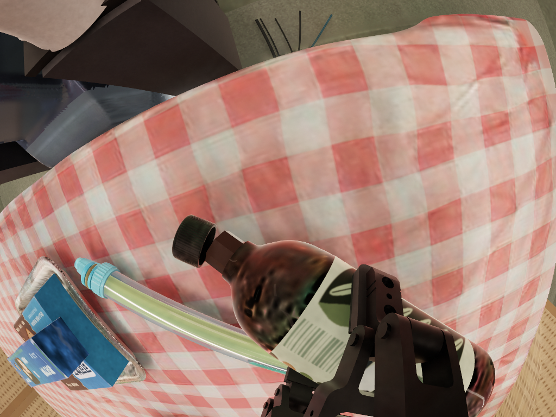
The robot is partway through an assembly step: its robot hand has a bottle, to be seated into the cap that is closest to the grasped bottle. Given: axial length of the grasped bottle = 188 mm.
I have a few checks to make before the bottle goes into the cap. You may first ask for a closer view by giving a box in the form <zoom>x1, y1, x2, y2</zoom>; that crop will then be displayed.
<zoom>120, 140, 320, 340</zoom>
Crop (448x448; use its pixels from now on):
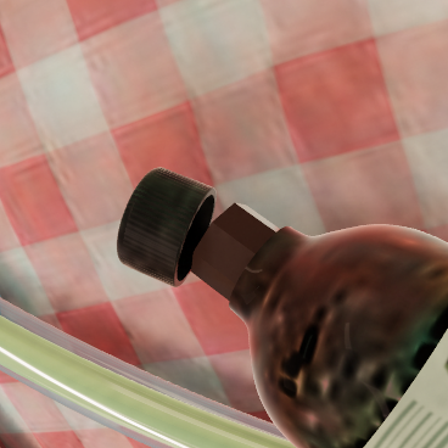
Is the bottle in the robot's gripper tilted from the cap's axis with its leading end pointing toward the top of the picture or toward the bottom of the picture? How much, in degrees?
Up, 14.4°
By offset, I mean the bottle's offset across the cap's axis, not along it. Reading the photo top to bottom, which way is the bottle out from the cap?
Toward the top
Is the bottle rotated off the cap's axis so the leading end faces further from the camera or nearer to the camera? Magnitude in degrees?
Further, 10.4°
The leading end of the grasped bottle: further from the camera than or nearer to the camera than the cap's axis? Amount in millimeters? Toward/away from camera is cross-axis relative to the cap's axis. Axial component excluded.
Further, 0.2 mm
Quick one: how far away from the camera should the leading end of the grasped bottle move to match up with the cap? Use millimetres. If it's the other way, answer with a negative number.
-0.2
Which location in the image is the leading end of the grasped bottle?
[218, 237]
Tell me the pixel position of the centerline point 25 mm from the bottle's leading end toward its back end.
[294, 292]
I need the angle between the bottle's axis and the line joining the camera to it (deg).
71.0°
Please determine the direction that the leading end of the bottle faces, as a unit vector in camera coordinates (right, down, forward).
[-0.82, -0.52, 0.22]
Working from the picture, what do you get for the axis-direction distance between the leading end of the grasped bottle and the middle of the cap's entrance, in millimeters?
5.7 mm
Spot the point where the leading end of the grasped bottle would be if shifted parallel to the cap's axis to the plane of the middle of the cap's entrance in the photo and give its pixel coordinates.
[199, 230]
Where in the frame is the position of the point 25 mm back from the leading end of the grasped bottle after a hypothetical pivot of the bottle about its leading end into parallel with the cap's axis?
[307, 271]
